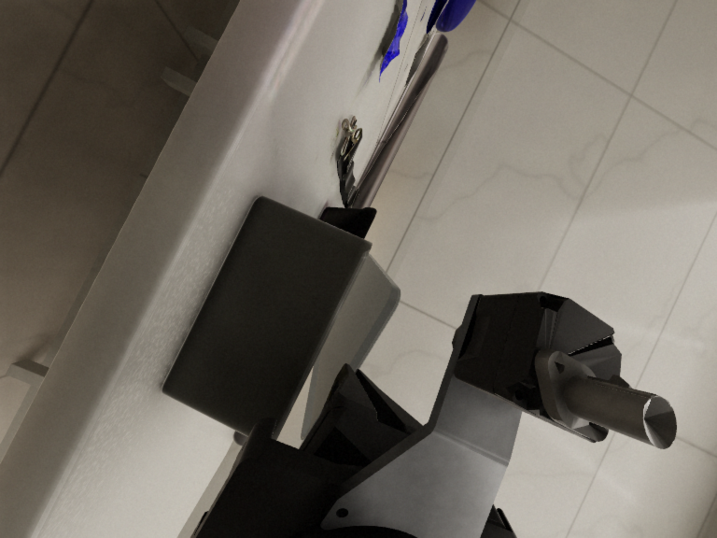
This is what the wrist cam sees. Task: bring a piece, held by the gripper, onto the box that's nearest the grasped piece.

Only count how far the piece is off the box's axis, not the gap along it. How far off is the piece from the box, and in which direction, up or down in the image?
1.5 mm up
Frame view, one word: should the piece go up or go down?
down
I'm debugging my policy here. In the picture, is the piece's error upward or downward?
Upward
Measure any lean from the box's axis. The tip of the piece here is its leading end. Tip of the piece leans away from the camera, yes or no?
No
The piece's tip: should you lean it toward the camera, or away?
away
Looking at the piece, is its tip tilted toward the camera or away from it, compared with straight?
toward
